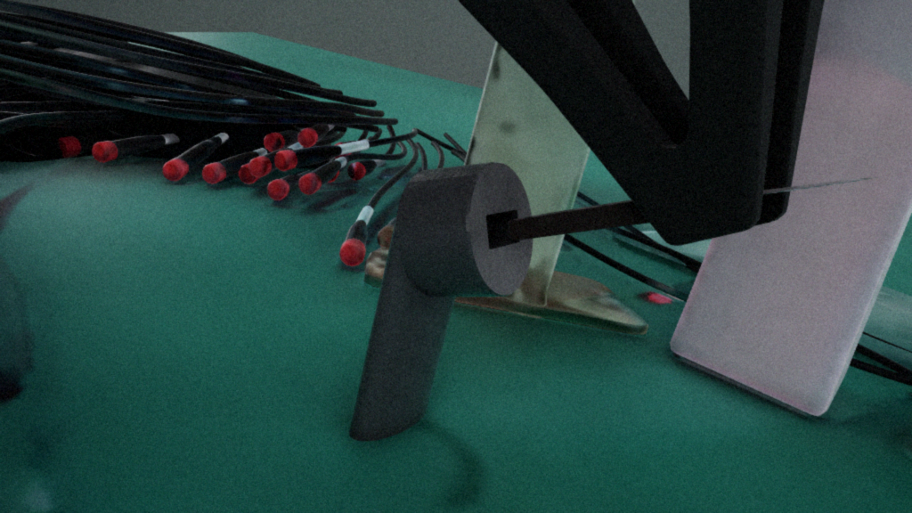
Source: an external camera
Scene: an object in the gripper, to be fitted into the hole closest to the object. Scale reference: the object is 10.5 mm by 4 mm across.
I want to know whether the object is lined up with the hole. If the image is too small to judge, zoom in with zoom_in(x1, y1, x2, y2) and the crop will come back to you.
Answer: zoom_in(490, 90, 710, 310)
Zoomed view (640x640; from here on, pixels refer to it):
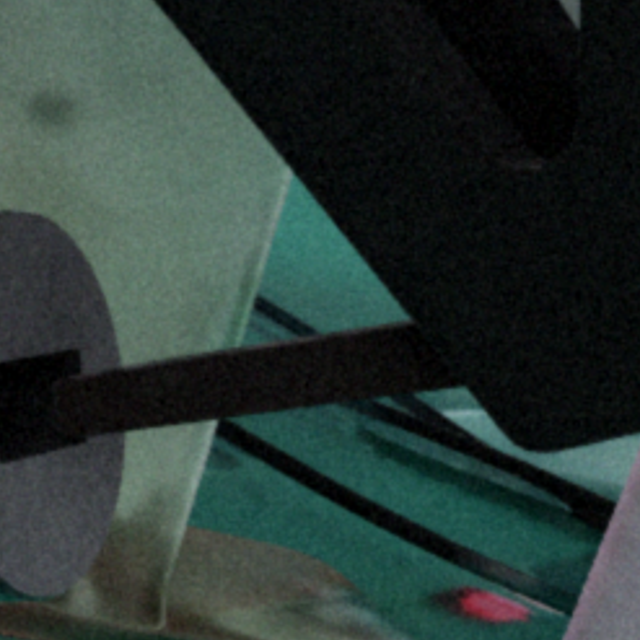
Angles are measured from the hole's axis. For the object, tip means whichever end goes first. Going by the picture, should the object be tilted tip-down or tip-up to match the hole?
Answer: tip-up
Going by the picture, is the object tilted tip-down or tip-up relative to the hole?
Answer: tip-down
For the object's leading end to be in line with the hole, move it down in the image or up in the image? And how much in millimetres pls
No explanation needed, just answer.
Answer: 0.0 mm
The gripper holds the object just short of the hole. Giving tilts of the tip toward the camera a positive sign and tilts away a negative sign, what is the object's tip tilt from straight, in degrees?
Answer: -11°
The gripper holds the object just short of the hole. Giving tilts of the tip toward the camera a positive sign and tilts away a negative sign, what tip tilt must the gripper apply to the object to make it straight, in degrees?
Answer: +11°
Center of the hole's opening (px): [40, 404]
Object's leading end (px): [93, 401]
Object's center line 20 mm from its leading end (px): [348, 364]
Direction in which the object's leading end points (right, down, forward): [-0.73, 0.09, 0.68]
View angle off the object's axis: 52°
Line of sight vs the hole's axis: 62°
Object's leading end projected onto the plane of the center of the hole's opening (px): [43, 404]
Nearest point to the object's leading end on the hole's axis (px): [89, 401]
